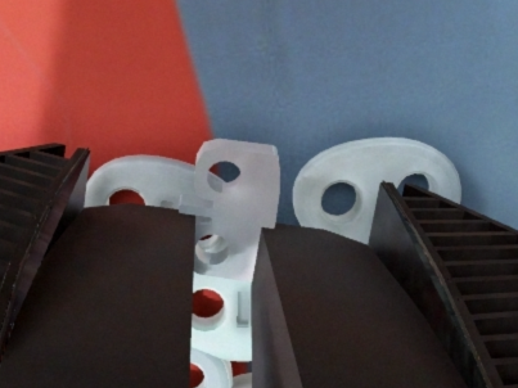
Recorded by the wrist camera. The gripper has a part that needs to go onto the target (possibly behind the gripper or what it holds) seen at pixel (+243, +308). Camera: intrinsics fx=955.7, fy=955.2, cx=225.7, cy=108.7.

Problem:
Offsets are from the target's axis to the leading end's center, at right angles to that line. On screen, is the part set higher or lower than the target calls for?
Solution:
higher

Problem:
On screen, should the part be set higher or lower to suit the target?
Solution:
lower

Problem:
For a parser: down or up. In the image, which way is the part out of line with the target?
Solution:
up

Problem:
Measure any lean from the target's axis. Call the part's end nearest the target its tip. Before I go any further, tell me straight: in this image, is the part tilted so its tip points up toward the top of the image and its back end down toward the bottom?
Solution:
Yes

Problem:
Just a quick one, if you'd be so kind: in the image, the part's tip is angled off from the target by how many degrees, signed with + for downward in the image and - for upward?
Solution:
-15°

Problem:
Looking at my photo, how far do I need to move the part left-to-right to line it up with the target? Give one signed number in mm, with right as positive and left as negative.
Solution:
+2.2 mm

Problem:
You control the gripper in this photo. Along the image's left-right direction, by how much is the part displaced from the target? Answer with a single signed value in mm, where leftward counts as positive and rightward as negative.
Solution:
+2.2 mm

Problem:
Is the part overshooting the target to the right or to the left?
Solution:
left
